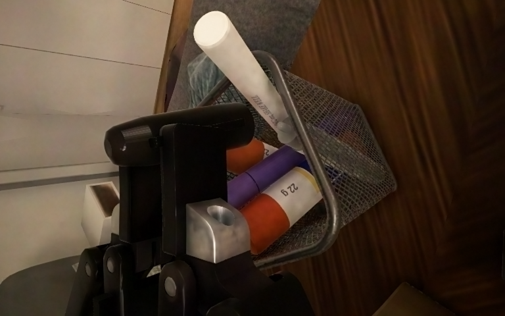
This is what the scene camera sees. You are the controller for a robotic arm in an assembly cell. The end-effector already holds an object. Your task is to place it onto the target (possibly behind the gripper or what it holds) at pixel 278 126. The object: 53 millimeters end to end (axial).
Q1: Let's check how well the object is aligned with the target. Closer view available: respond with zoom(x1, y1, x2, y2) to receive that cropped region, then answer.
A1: zoom(200, 80, 310, 190)
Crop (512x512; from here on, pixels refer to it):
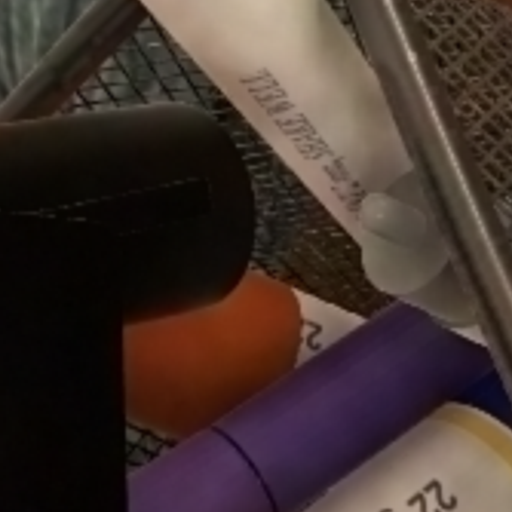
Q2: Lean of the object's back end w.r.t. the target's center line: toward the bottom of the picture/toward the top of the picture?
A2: down
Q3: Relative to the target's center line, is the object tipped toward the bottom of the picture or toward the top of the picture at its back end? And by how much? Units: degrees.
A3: down, 8.3°
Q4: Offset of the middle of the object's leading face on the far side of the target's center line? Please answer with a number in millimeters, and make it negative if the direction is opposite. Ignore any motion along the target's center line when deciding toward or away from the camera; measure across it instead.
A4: 0
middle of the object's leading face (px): [180, 207]
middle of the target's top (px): [367, 213]
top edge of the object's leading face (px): [171, 100]
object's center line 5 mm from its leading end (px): [139, 214]
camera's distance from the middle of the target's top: 13.9 cm
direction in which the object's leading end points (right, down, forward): [0.68, -0.21, 0.70]
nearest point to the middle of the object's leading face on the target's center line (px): [179, 209]
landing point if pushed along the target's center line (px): [368, 211]
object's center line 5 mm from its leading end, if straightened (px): [136, 206]
